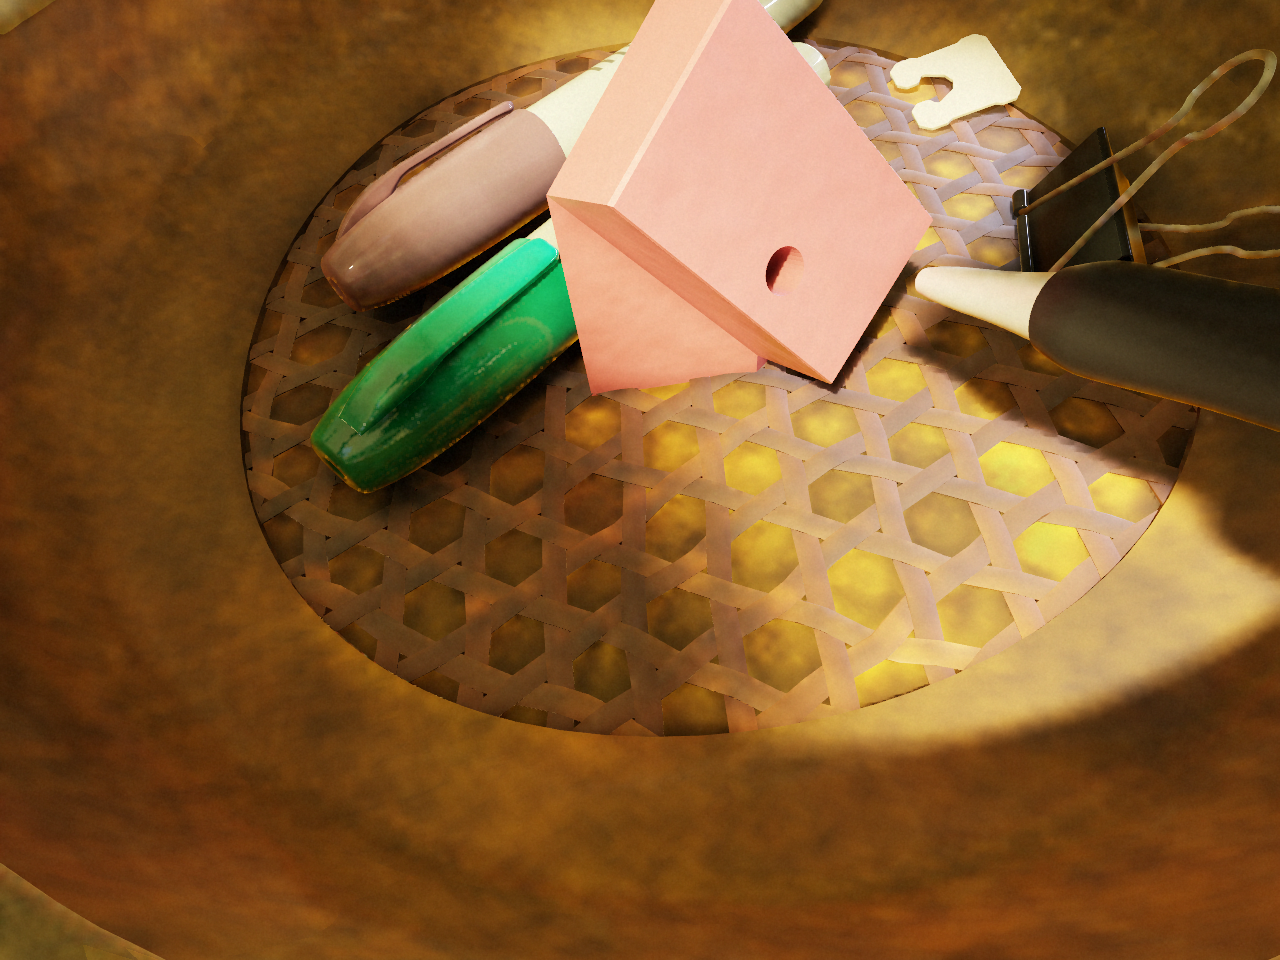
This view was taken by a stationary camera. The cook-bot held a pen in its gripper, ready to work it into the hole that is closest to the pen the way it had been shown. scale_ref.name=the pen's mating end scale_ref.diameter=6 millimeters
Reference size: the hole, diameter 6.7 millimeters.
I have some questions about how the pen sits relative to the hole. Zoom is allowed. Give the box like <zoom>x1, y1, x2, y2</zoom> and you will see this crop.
<zoom>640, 0, 1160, 520</zoom>
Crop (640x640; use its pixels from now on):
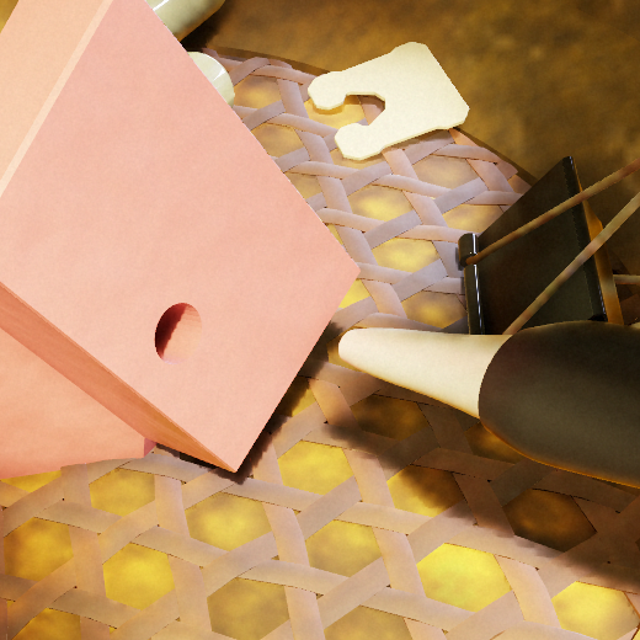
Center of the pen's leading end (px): x=347, y=344
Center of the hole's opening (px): x=178, y=334
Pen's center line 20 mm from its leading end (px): x=546, y=389
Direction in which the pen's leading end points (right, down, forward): [-0.46, -0.39, 0.80]
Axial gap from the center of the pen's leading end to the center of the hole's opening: 19.7 mm
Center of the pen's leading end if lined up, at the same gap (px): x=312, y=364
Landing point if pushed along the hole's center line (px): x=209, y=317
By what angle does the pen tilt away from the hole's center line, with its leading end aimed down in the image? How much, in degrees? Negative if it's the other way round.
-1.1
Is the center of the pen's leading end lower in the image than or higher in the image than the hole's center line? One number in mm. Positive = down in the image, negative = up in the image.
-2.4
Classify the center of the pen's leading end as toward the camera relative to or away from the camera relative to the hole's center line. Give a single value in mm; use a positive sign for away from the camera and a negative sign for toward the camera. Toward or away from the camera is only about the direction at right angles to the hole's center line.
+3.9
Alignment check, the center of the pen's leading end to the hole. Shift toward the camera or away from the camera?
Toward
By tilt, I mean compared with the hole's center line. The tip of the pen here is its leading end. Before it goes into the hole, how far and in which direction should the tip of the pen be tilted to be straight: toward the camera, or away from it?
1.6° toward the camera
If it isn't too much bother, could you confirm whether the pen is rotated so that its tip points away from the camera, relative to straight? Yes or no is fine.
Yes
